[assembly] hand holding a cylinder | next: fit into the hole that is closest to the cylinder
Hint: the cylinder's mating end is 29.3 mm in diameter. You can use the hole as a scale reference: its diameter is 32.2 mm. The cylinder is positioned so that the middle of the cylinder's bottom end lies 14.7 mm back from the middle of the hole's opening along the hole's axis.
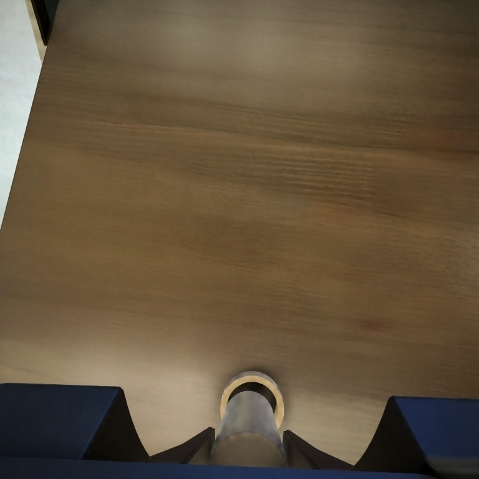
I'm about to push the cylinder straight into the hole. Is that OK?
Not yet. Tilt the cylinder's back end 5 degrees farther from the camera, pivoting on its leading end. Move the cylinder 2.1 mm right. Then push it straight in.
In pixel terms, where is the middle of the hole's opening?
(252, 408)
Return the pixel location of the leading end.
(248, 417)
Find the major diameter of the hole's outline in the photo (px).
55 px
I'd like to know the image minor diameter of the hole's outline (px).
51 px
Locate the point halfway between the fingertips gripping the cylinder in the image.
(246, 437)
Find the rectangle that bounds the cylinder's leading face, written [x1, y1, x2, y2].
[224, 390, 273, 444]
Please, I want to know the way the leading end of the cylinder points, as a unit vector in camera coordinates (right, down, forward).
[0.03, 0.25, 0.97]
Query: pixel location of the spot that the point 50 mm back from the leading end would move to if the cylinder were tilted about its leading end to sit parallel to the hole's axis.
(248, 453)
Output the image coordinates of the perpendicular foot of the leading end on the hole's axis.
(252, 416)
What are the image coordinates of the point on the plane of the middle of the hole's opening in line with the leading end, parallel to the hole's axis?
(248, 409)
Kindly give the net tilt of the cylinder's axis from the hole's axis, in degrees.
5 degrees
